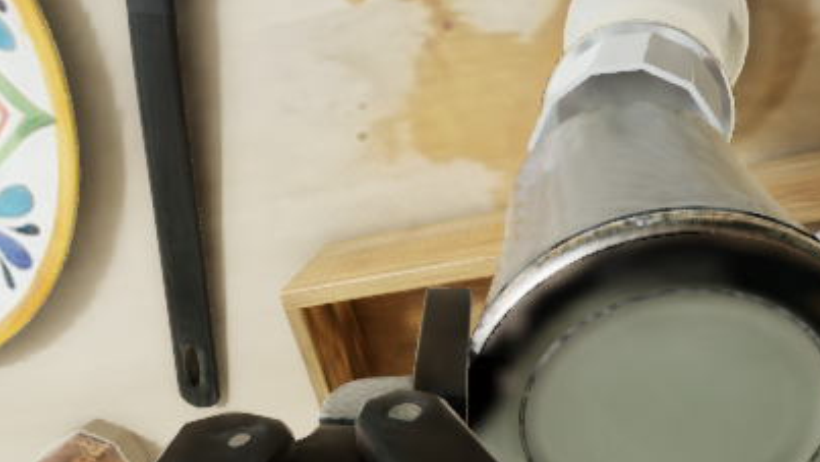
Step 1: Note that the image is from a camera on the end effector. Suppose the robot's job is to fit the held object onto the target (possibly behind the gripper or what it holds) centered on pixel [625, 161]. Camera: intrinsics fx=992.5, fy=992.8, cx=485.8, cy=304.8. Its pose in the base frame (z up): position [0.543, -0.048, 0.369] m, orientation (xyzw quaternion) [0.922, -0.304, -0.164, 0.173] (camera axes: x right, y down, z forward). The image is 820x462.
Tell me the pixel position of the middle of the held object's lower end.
(626, 212)
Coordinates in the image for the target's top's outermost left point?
(529, 140)
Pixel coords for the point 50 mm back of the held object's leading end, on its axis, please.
(664, 369)
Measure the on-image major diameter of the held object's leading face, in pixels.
243 px
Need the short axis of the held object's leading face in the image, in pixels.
208 px
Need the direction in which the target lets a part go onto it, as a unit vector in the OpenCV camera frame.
[0.20, -0.42, 0.89]
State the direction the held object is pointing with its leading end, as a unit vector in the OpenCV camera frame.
[0.00, -0.57, 0.82]
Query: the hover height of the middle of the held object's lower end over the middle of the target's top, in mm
17 mm
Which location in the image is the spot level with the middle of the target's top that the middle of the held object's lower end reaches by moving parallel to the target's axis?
(632, 185)
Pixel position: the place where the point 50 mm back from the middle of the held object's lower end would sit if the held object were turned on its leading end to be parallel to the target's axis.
(603, 322)
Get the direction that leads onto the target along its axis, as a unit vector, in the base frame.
[0.00, 0.00, -1.00]
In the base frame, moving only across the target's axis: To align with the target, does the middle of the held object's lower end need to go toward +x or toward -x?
+x
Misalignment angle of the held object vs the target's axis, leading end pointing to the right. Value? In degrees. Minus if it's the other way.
-13
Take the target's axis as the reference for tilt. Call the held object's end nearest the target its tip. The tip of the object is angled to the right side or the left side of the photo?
It is angled to the left side.
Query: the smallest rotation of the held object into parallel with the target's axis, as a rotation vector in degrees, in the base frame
[-14, -3, 0]
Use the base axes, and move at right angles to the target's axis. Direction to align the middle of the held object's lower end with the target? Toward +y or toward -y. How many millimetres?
+y, 5 mm
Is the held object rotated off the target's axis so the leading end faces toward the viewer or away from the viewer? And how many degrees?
toward, 7 degrees
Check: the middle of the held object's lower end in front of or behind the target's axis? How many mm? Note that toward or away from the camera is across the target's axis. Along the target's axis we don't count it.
behind, 5 mm
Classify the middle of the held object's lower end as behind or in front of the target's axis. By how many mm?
behind, 5 mm
